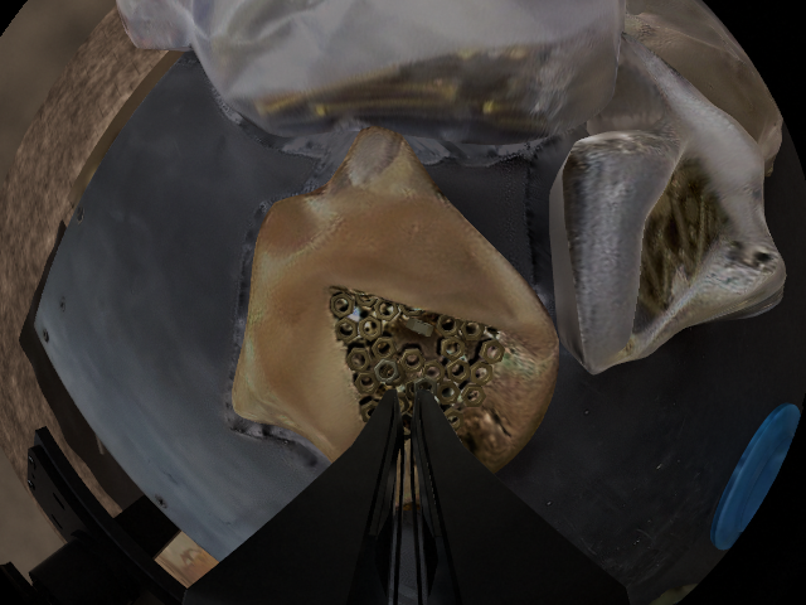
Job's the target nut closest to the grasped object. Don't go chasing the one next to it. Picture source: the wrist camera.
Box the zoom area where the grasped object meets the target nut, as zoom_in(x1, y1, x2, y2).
zoom_in(330, 340, 460, 470)
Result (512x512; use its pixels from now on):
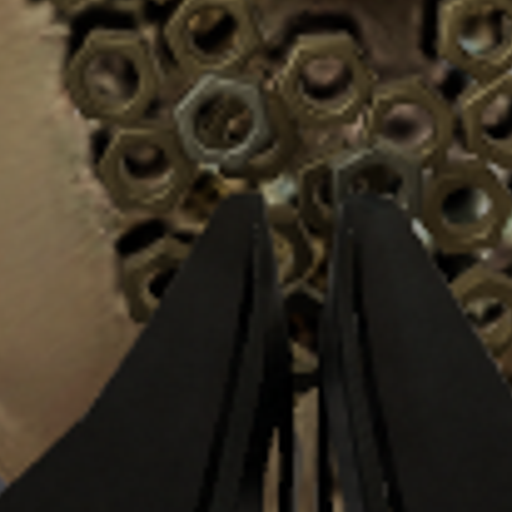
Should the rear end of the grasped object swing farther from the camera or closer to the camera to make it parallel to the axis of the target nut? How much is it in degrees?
Can't tell exactly from this view: somewhere between 3° farther and 33° farther. A closer look or another angle would help.
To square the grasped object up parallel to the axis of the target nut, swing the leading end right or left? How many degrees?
Can't tell exactly from this view: somewhere between 18° left and 10° right. I'd look again from closer, or from another side.
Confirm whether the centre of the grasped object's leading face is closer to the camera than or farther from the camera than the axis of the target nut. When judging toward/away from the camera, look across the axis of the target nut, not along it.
farther
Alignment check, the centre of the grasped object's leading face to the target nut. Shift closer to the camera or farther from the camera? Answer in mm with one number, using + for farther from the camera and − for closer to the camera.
-2.1
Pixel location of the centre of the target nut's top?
(266, 256)
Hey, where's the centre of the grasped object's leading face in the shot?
(299, 332)
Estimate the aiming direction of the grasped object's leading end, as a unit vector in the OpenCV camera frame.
[0.01, 0.10, 0.99]
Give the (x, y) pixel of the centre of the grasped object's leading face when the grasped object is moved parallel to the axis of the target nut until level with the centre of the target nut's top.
(300, 281)
